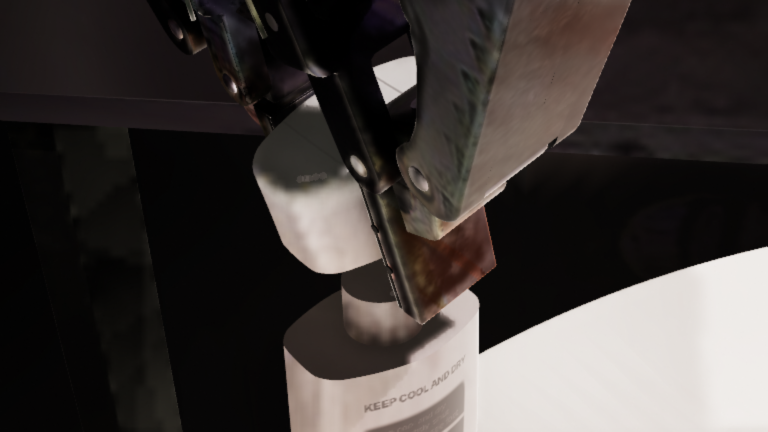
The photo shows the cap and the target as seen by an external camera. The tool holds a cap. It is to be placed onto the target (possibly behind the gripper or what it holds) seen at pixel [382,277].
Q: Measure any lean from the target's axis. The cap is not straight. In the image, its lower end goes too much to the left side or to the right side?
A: right
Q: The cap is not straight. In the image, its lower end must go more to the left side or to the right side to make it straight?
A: left
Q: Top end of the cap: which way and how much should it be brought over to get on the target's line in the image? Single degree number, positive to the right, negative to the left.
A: 11°
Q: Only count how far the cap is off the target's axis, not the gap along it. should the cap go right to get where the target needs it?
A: no
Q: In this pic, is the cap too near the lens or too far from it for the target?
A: Too far
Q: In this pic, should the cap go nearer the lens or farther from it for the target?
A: Nearer
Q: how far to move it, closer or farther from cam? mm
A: closer, 2 mm
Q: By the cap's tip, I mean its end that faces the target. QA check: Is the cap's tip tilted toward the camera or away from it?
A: The tip is tilted 11° away from the camera.
